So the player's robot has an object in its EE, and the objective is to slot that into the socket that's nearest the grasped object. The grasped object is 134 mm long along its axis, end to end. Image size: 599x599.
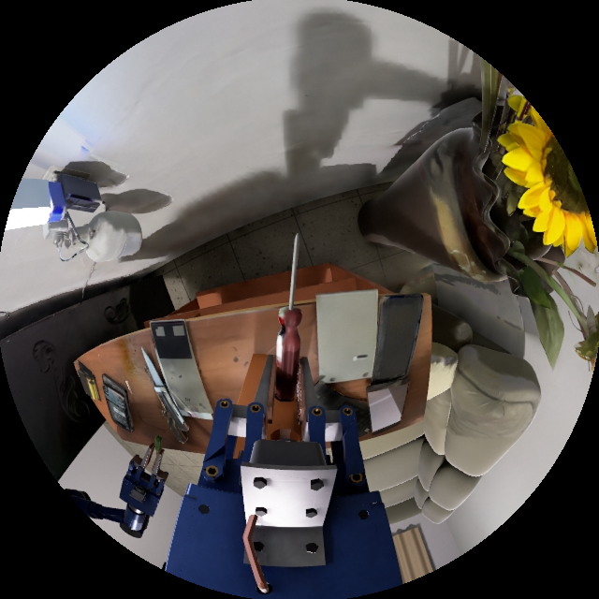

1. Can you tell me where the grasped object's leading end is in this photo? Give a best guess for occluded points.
(285, 393)

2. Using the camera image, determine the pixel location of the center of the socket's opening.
(286, 393)

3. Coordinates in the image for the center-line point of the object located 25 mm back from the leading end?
(287, 372)

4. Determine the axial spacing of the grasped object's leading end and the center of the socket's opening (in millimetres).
4.6

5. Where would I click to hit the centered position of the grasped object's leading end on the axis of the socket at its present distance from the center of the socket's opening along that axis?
(286, 390)

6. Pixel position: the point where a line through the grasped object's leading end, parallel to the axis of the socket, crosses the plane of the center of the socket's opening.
(285, 396)

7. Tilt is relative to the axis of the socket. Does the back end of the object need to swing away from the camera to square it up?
Yes

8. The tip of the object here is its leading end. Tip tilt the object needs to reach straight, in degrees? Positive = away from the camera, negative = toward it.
-6°

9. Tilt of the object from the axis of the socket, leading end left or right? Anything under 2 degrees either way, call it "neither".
neither

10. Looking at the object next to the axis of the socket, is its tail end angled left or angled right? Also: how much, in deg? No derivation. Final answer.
1 degree right
